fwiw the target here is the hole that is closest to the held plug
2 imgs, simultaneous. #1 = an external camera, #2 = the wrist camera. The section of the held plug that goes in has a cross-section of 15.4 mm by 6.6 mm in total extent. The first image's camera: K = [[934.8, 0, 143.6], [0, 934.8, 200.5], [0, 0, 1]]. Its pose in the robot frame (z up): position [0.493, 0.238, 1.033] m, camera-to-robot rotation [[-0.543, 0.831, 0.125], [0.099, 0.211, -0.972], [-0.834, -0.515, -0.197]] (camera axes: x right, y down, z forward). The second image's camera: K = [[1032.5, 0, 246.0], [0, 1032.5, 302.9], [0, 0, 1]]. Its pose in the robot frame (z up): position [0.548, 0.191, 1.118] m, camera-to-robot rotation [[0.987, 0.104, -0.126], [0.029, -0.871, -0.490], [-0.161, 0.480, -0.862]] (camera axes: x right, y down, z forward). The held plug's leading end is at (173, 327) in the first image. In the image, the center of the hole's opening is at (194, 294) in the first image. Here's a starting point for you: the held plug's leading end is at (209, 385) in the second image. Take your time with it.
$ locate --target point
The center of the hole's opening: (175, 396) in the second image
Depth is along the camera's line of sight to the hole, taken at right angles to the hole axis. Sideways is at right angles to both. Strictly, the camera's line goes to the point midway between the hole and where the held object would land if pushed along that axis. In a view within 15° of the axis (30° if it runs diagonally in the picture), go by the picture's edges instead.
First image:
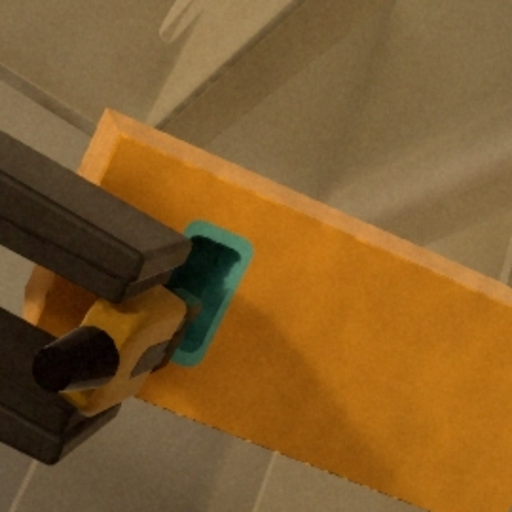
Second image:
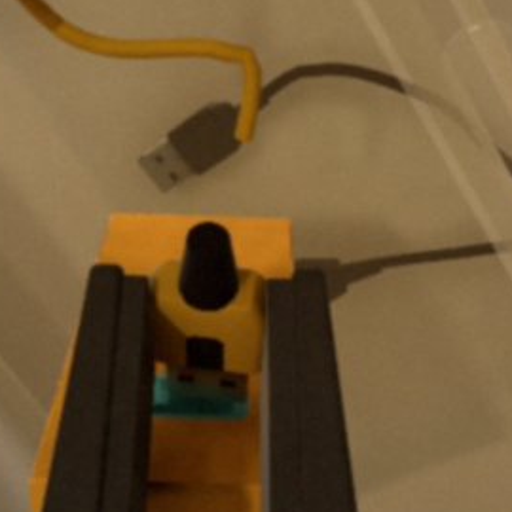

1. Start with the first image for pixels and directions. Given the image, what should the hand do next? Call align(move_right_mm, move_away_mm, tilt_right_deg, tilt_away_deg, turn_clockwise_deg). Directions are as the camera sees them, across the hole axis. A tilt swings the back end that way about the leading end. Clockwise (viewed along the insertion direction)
align(4.9, -2.3, 21, 23, -6)

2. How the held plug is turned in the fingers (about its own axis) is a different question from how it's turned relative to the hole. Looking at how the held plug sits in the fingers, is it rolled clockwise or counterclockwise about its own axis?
Clockwise
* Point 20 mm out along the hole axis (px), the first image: (216, 341)
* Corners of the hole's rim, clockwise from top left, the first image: (191, 231), (245, 254), (196, 356), (142, 335)
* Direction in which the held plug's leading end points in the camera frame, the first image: [0.38, 0.00, 0.93]
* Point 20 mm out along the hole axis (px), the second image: (174, 279)
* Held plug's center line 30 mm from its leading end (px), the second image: (208, 280)
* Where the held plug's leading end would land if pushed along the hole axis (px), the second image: (208, 403)
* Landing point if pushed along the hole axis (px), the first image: (170, 320)

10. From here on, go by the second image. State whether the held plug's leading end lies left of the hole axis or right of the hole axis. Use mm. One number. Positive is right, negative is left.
5.1

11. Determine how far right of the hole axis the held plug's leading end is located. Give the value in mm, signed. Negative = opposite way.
5.1
